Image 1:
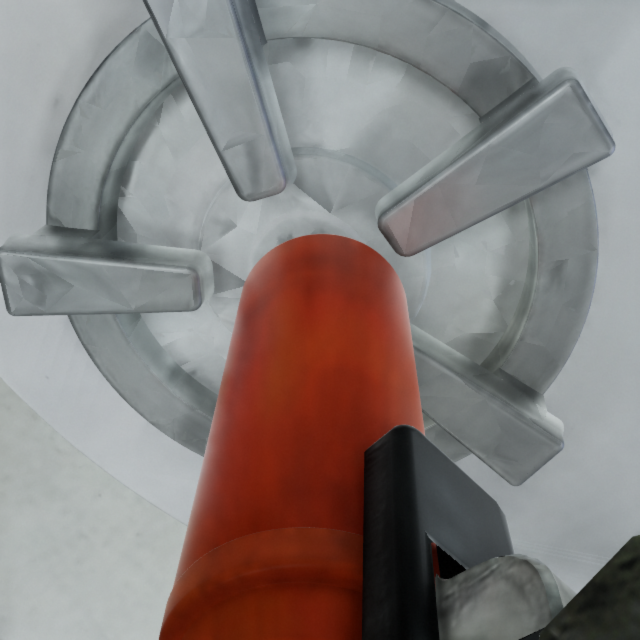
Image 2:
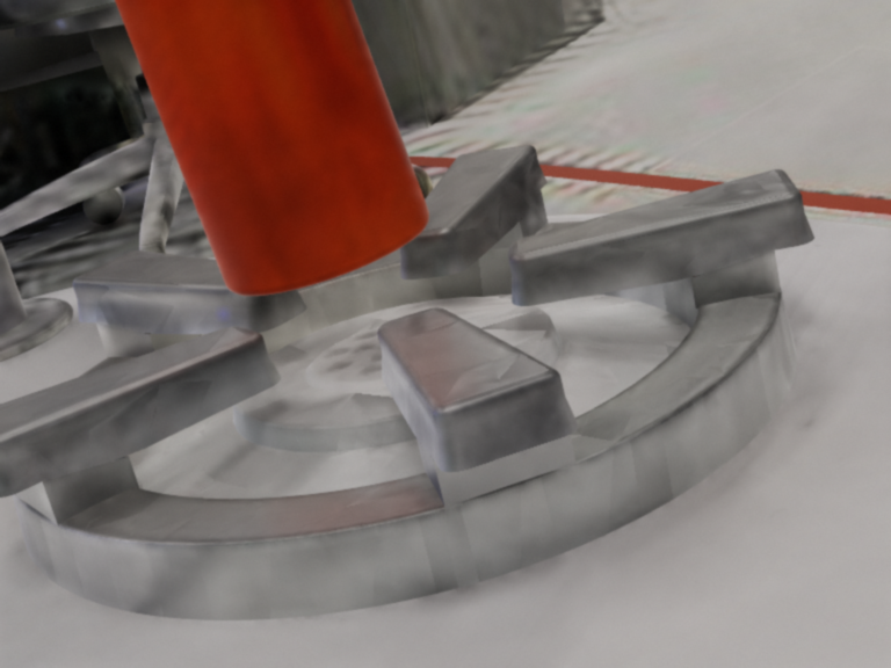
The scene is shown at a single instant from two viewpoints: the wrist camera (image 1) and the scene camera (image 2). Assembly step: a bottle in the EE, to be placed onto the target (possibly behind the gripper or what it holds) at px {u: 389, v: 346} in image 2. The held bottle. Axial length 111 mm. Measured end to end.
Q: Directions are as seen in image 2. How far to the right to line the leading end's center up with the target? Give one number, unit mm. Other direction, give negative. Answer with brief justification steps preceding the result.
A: Leading end at (330, 255), target at (389, 346)
Gap along the axis ≈ 17.7 mm
Pushed straight on, it lands at (355, 352)
Its miss has a component of 33.5 px to the left
Scale that way ≈ 5.9 px/mm
Offset = 33.5 / 5.9 = 5.7 mm
Answer: 5.7
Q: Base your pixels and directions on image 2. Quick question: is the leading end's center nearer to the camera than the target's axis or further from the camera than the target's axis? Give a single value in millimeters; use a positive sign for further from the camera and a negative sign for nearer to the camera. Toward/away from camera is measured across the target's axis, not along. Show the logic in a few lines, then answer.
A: Image 2: leading end at (330, 255), target at (389, 346)
Image 1: leading end at (323, 308), target at (309, 273)
Let g be the gap along the axis, d the offset away from image 2's camera, and s the offset to the right in image 2
s ≈ -5.7 mm
In image 2 it looks 17.1 mm out along the axis: 0.94 g + 0.33 d = 17.1
In image 1 it looks 6.1 mm out along the axis: 0.42 g + 0.79 d + 0.44 s = 6.1
Solving: g = 17.7 mm, d = 1.5 mm
Answer: 1.5
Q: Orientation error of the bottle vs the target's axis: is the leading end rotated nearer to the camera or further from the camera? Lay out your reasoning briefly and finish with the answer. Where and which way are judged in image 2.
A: Leading end at (330, 255)
30 mm back along its center line: (267, 83)
If it were straight, that would be at (283, 79)
The difference has a component of 1.3 px further from the camera
At about 0.98 px/mm, that's 1.3 / 0.98 = 1.3 mm
Its tail end leans asin(1.3 / 30) = 2° that way, so its leading end points nearer to the camera
Answer: nearer
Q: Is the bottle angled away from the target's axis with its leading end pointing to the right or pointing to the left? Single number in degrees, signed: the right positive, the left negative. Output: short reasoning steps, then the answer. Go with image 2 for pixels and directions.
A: Leading end at (330, 255)
30 mm back along its center line: (267, 83)
If it were straight, that would be at (283, 79)
The difference has a component of 16.4 px to the left
At about 6.25 px/mm, that's 16.4 / 6.25 = 2.6 mm
Its tail end leans asin(2.6 / 30) = 5° that way, so its leading end points to the right
Answer: 5
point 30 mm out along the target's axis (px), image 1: (286, 331)
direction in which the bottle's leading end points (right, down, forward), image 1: [0.04, -0.48, 0.88]
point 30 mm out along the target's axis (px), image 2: (345, 178)
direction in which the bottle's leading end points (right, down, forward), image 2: [0.31, 0.90, 0.29]
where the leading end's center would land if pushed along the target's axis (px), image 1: (333, 276)
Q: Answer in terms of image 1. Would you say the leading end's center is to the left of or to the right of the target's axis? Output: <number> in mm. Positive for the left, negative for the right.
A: -5.7
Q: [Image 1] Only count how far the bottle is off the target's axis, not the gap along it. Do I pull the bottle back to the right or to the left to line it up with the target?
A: left
